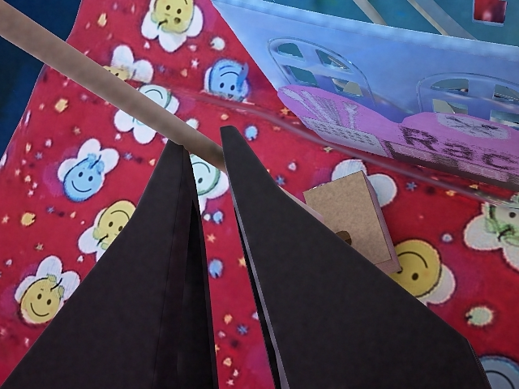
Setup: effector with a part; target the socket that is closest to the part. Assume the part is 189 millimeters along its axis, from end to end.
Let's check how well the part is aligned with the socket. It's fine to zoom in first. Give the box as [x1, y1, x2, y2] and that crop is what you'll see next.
[290, 180, 390, 280]
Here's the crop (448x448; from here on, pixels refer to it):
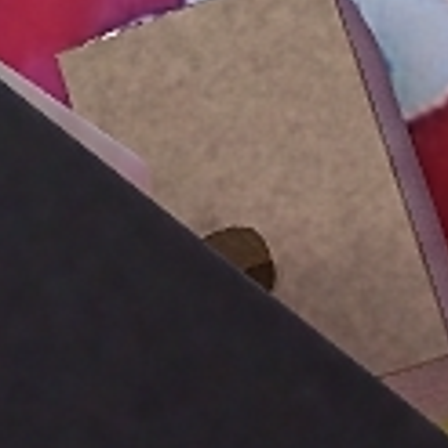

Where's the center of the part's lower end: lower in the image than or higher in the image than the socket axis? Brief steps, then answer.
Leading end at (125, 183), socket at (230, 269)
Gap along the axis ≈ 24.0 mm
Pushed straight in, it lands at (195, 243)
Its miss has a component of 29.5 px up in the image
Scale that way ≈ 10.28 px/mm
Offset = 29.5 / 10.28 = 2.9 mm
Final answer: higher

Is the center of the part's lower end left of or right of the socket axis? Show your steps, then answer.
Leading end at (125, 183), socket at (230, 269)
Gap along the axis ≈ 24.0 mm
Pushed straight in, it lands at (195, 243)
Its miss has a component of 34.3 px left
Scale that way ≈ 10.41 px/mm
Offset = 34.3 / 10.41 = 3.3 mm
Final answer: left

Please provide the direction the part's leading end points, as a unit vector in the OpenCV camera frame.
[0.35, 0.21, 0.91]

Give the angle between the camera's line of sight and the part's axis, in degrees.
17

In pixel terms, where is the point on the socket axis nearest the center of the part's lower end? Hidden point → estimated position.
(163, 212)

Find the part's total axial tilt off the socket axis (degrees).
5
